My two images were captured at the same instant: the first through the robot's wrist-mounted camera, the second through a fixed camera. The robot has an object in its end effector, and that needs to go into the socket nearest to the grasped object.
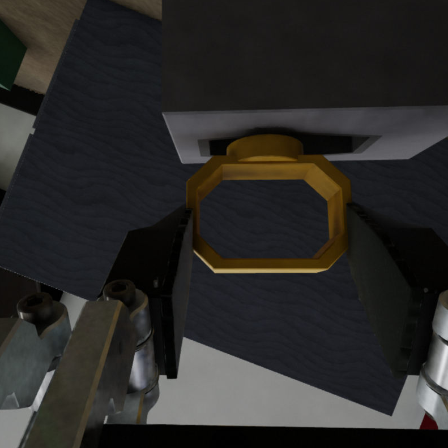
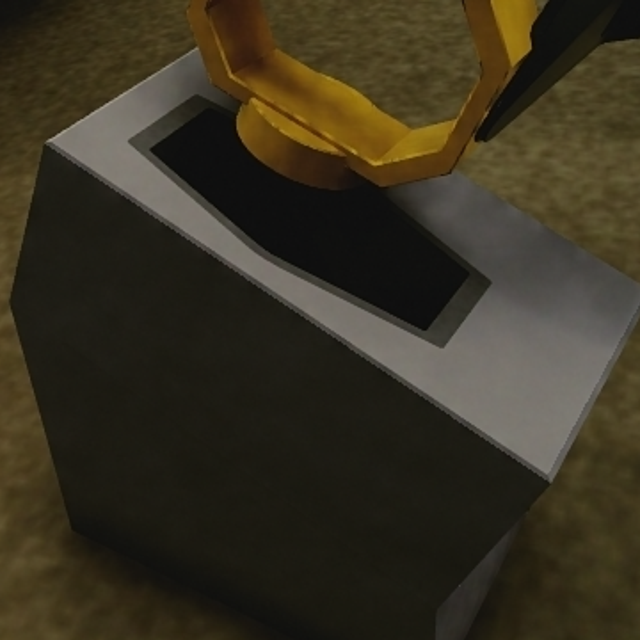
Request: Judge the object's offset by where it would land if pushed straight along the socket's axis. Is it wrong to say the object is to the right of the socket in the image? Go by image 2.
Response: Yes
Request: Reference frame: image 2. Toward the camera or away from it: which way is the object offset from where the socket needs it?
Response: Away
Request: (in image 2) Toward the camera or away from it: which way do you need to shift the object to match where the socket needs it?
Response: Toward
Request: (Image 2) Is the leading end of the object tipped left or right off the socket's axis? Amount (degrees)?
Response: 0 degrees
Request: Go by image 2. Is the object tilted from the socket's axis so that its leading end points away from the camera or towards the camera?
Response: towards
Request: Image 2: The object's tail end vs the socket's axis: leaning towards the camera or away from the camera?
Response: away
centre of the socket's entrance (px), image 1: (284, 146)
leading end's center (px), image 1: (264, 148)
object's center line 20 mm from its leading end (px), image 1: (266, 209)
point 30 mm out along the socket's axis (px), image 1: (287, 234)
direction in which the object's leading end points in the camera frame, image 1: [0.00, -0.98, 0.20]
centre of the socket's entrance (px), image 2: (309, 211)
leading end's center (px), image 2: (304, 144)
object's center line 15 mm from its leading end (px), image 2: (340, 65)
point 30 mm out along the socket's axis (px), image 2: (385, 51)
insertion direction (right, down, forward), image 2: [-0.26, 0.64, 0.72]
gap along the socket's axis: 3.2 mm
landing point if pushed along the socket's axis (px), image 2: (297, 160)
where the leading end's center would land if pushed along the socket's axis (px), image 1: (264, 138)
